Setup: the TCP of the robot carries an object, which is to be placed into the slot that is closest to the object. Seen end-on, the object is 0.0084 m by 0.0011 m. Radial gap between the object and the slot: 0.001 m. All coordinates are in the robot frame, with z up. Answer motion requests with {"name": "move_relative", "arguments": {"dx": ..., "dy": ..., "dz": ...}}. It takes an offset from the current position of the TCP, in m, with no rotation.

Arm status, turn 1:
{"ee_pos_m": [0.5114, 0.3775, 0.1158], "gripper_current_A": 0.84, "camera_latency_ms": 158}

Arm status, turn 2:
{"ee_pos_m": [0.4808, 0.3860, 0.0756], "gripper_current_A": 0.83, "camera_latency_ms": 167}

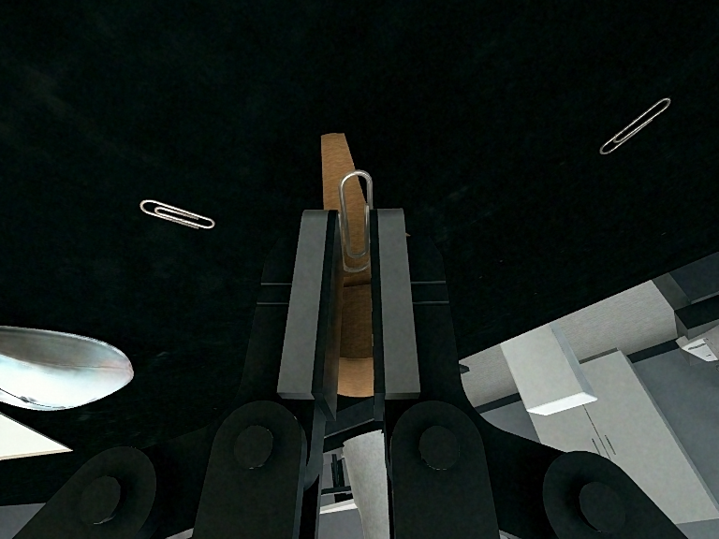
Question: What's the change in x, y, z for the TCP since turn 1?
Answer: [-0.0306, 0.0085, -0.0402]

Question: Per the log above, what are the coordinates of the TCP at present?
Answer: [0.4808, 0.3860, 0.0756]
